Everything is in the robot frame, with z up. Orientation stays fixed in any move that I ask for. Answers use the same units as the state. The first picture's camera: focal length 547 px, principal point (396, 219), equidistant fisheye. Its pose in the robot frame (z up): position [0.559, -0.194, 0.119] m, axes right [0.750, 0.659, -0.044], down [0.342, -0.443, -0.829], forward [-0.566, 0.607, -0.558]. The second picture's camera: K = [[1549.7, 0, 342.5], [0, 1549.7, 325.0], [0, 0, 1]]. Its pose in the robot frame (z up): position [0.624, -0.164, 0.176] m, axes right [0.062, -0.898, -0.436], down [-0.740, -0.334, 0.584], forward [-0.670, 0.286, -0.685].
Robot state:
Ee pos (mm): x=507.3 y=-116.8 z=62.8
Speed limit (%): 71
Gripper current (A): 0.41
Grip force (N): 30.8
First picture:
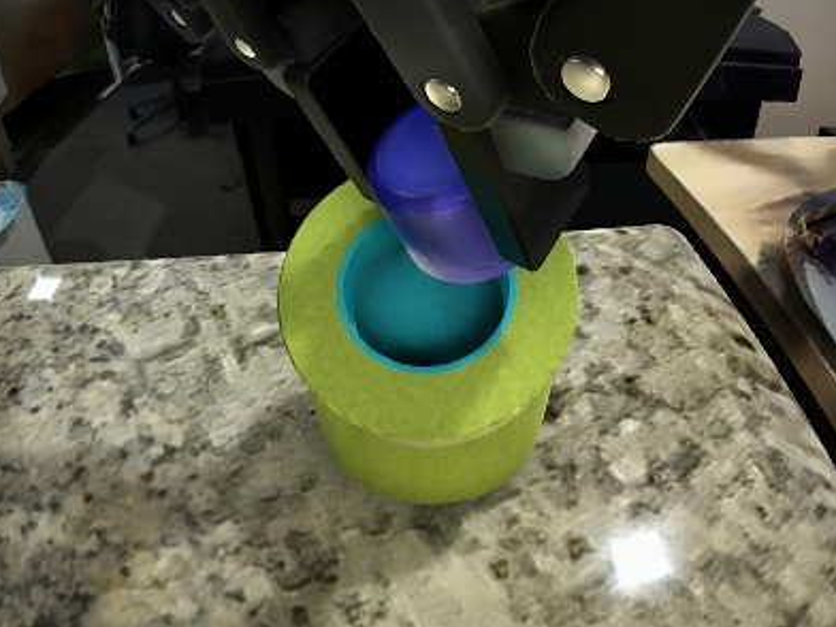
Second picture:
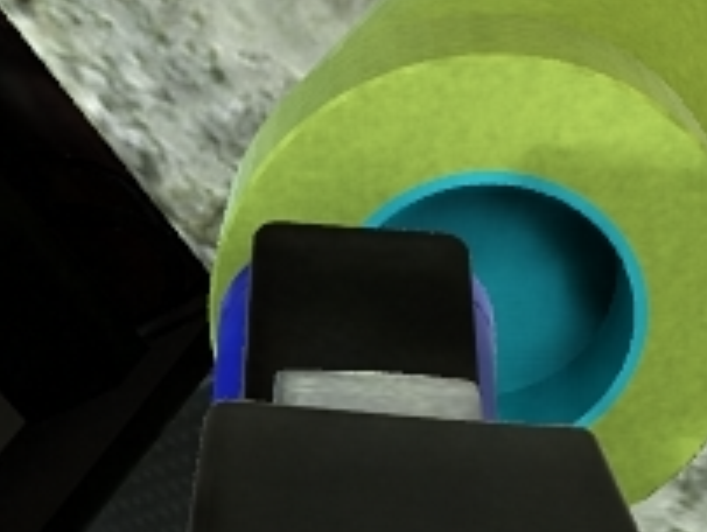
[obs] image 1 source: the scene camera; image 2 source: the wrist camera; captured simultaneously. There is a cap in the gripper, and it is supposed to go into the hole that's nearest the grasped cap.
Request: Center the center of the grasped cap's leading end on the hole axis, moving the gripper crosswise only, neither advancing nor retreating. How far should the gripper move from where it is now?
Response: x=-2.4 y=-14.2 z=-5.5
